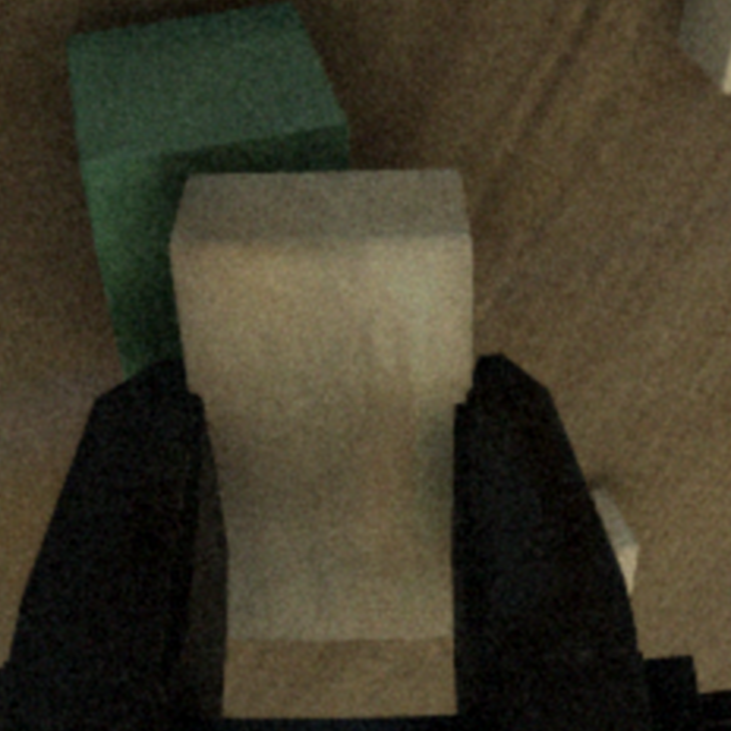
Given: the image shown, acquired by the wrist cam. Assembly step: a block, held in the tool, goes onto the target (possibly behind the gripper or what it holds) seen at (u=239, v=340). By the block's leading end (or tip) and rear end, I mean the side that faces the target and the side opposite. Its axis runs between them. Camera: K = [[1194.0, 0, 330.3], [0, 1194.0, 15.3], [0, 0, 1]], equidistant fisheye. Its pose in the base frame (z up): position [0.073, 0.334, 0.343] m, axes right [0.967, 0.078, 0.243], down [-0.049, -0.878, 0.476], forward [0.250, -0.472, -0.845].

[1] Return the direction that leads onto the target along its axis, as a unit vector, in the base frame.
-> [0.00, 0.00, -1.00]

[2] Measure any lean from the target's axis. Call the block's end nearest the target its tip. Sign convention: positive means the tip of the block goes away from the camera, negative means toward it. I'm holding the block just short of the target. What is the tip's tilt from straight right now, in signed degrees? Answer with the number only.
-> 12

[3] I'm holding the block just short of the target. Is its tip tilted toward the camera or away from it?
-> Away from the camera.

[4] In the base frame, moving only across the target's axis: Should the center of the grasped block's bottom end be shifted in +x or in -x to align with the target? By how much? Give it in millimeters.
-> 9.9 mm -x

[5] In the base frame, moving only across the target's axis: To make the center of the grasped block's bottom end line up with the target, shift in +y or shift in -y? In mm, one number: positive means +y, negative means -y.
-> -0.8

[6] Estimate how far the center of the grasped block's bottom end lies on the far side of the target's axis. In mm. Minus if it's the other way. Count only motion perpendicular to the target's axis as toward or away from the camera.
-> 1.9

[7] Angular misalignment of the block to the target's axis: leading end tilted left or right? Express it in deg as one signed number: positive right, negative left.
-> 13

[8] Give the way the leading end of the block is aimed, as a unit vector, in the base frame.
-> [0.27, -0.13, -0.95]

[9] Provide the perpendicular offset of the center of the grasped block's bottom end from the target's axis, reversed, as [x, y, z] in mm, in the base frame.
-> [-9.9, -0.8, 0.0]

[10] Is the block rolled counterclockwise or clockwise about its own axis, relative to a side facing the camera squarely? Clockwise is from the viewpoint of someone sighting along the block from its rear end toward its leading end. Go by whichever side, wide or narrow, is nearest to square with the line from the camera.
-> Counterclockwise

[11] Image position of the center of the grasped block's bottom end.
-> (338, 389)

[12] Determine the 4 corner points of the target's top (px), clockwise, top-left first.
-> (77, 166), (353, 119), (363, 466), (151, 508)

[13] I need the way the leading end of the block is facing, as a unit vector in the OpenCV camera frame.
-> [0.02, -0.35, 0.94]

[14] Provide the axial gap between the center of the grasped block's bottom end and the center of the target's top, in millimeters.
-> 11.0

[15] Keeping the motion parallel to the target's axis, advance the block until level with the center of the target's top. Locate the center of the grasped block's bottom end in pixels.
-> (316, 327)
